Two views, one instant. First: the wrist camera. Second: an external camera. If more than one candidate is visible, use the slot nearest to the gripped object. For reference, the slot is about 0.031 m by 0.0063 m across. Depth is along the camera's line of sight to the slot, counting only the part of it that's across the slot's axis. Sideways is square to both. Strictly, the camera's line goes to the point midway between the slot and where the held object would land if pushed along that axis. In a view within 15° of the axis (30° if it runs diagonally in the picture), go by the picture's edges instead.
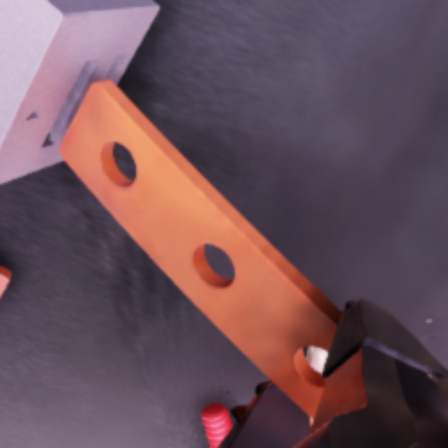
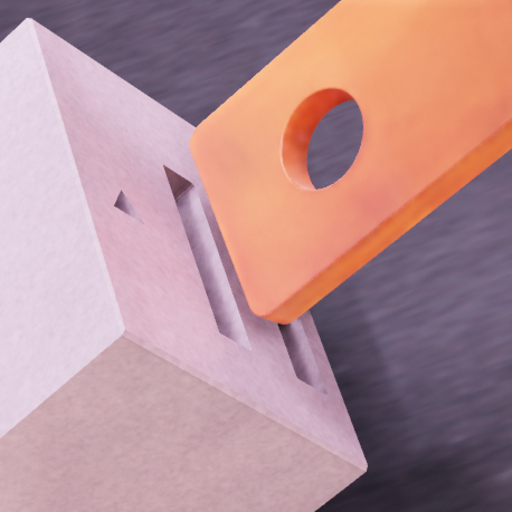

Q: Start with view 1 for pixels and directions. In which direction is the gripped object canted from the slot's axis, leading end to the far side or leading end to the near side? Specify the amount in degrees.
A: 0 degrees
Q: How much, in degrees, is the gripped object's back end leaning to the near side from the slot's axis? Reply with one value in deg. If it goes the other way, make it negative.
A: 0
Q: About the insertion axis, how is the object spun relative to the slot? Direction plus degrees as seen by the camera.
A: CCW 10°
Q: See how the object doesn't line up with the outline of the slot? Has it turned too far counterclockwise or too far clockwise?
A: counterclockwise
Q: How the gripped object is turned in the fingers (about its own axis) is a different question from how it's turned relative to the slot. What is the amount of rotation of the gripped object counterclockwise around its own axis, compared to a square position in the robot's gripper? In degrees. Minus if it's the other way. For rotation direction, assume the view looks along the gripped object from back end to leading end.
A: 10
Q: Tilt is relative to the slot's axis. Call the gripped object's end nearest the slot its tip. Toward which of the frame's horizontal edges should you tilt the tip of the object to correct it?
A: Toward the bottom edge
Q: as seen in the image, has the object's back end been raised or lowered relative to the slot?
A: it's been lowered.
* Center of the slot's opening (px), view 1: (69, 104)
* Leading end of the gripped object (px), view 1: (80, 114)
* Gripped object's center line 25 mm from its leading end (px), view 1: (140, 180)
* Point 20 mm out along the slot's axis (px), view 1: (120, 151)
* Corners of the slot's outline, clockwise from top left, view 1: (86, 61), (99, 58), (54, 143), (40, 148)
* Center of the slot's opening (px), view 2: (206, 255)
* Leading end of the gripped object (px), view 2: (231, 233)
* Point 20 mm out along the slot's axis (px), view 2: (322, 157)
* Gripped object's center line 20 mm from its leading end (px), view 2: (345, 139)
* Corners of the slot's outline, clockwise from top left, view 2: (162, 164), (194, 184), (253, 352), (219, 332)
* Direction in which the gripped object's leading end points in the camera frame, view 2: [-0.69, 0.54, 0.48]
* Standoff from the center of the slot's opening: 4 mm
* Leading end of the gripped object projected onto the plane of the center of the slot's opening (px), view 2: (206, 255)
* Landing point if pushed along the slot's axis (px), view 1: (69, 104)
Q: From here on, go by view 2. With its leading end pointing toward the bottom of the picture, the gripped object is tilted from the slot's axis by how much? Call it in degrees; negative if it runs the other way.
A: -1
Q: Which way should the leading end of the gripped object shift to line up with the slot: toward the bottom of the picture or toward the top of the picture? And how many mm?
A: 0 mm
